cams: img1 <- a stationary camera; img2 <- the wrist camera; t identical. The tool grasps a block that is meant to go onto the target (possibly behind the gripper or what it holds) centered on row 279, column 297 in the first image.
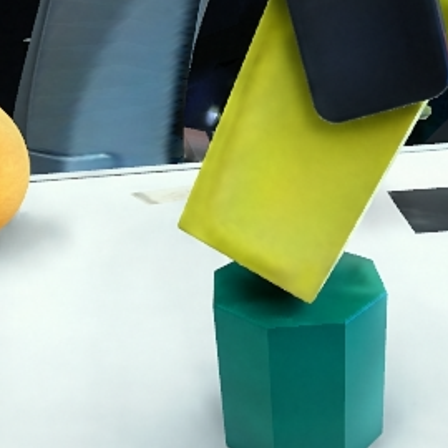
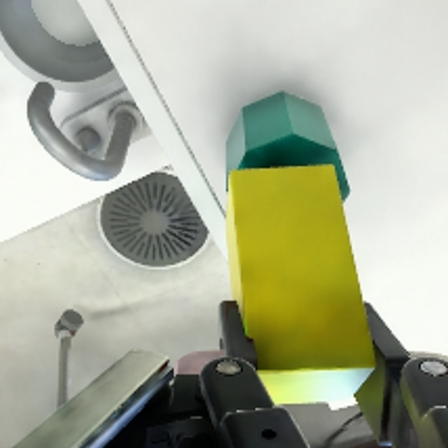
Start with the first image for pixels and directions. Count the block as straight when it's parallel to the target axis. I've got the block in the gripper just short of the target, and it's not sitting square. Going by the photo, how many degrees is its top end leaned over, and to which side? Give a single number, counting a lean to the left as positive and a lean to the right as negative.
-25.8°
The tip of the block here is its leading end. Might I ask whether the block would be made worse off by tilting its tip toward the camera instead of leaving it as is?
No
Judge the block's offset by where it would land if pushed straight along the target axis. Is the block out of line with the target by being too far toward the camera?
Yes
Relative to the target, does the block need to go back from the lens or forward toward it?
Back from the lens, 3 mm.
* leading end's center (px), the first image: (266, 241)
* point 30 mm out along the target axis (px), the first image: (293, 147)
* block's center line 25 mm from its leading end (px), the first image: (317, 136)
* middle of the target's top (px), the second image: (288, 192)
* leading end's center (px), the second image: (275, 196)
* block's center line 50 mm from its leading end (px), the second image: (298, 352)
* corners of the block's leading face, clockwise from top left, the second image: (229, 168), (334, 162), (315, 220), (224, 225)
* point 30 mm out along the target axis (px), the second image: (298, 244)
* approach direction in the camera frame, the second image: [0.08, -0.58, 0.81]
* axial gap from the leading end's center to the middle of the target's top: 11 mm
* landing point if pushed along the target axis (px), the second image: (272, 179)
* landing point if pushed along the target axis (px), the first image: (269, 287)
